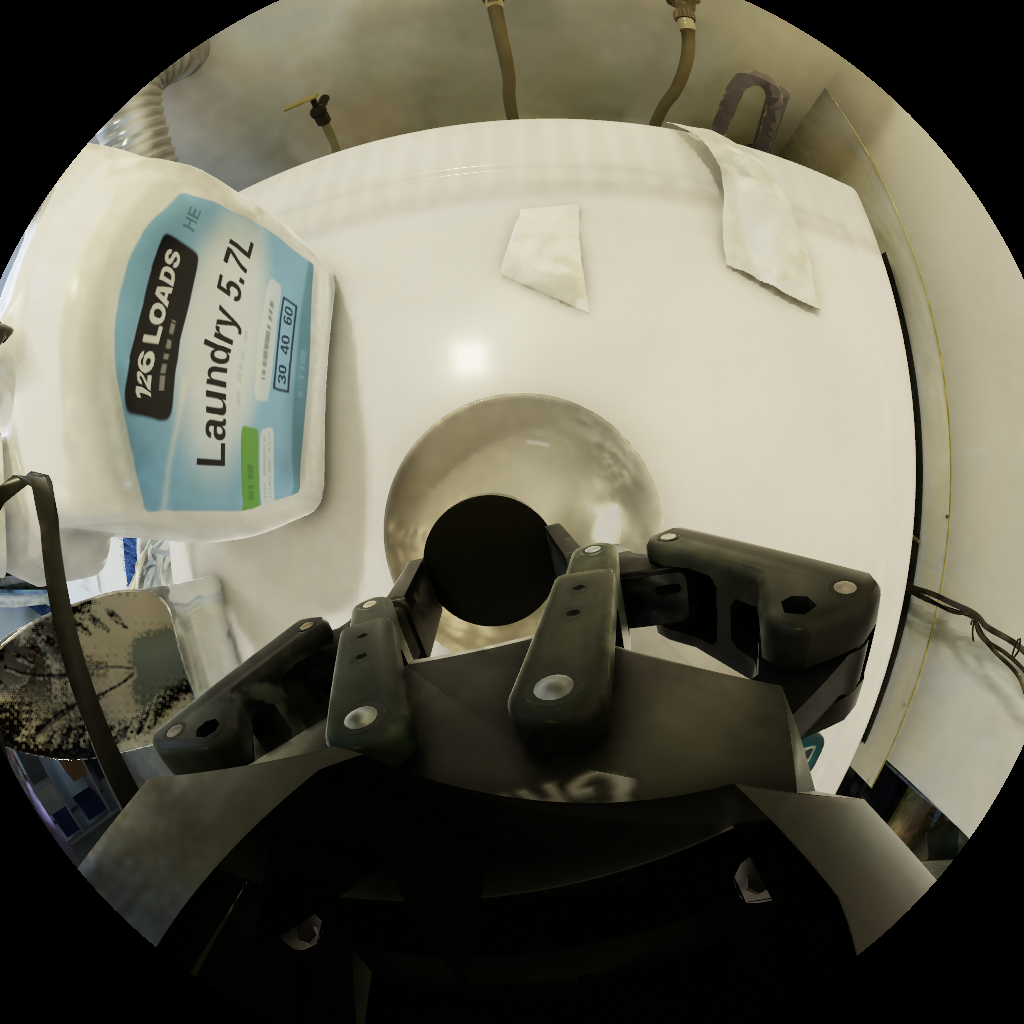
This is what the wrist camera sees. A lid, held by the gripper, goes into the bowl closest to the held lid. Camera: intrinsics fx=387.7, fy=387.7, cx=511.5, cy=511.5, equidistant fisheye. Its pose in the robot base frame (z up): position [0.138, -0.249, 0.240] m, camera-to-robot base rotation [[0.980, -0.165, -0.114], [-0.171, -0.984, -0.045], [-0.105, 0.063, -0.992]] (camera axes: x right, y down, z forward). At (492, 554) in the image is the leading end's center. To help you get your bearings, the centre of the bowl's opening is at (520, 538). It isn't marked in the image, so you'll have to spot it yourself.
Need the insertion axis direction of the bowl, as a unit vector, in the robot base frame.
[0.00, 0.00, -1.00]

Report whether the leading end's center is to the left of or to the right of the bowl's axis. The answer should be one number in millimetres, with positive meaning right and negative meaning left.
-8

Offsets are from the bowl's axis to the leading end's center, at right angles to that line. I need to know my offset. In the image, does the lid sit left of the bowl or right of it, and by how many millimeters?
Left of it, 8 mm

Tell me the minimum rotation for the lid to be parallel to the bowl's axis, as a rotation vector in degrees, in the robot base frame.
[-4, -6, 0]

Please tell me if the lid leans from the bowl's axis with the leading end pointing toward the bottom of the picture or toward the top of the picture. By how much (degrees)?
3° up

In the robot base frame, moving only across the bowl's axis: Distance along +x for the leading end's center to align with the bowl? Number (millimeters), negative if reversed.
8

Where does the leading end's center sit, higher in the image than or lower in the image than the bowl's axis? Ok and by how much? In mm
2 mm lower

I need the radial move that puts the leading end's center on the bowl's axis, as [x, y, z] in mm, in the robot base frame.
[8.5, 0.6, 0.0]
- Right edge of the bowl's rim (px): (660, 539)
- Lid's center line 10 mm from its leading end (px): (491, 560)
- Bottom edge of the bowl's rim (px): (519, 668)
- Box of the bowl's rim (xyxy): [389, 398, 659, 667]

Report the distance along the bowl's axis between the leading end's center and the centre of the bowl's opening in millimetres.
Can't tell exactly when looking along the axis: about 19 to 38 mm. A side view would help.
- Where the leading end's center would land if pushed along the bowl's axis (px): (503, 542)
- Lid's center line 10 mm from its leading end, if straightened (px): (487, 559)
